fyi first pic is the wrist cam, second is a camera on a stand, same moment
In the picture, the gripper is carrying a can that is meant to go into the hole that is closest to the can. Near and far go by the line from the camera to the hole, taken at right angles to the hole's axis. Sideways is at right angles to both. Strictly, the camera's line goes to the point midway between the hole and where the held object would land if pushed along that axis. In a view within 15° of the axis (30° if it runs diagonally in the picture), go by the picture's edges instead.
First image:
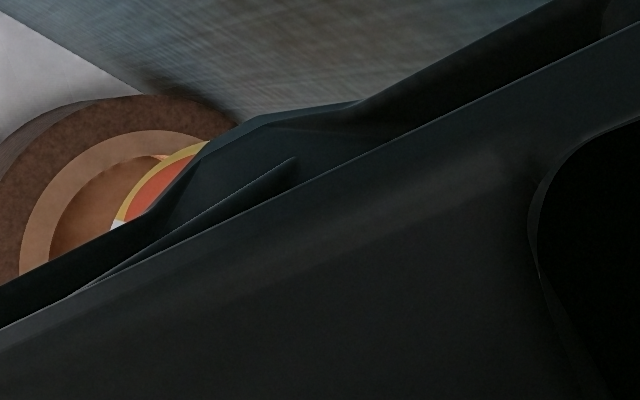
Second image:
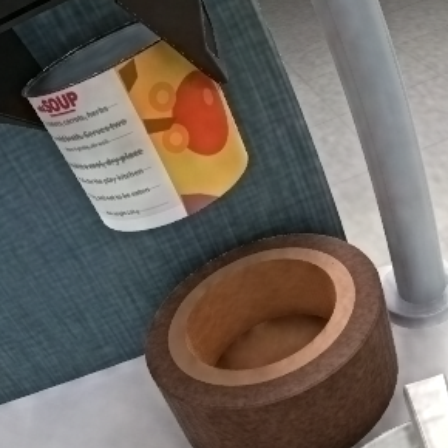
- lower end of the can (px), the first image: (230, 268)
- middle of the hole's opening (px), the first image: (158, 259)
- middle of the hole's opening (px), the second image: (258, 310)
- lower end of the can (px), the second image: (173, 183)
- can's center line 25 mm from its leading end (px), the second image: (143, 124)
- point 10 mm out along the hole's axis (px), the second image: (251, 291)
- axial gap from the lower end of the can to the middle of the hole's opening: 64.2 mm
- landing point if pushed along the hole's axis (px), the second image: (232, 312)
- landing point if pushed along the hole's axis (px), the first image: (134, 231)

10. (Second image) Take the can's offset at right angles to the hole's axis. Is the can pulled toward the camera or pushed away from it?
pushed

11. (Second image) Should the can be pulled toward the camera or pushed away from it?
pulled

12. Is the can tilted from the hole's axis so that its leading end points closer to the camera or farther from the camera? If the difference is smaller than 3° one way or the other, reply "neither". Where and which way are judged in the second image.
neither

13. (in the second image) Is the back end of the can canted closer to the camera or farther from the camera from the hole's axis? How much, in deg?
1° farther

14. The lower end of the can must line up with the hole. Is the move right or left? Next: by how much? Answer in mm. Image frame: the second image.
10.5 mm right

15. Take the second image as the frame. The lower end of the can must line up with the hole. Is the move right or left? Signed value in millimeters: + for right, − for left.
10.5
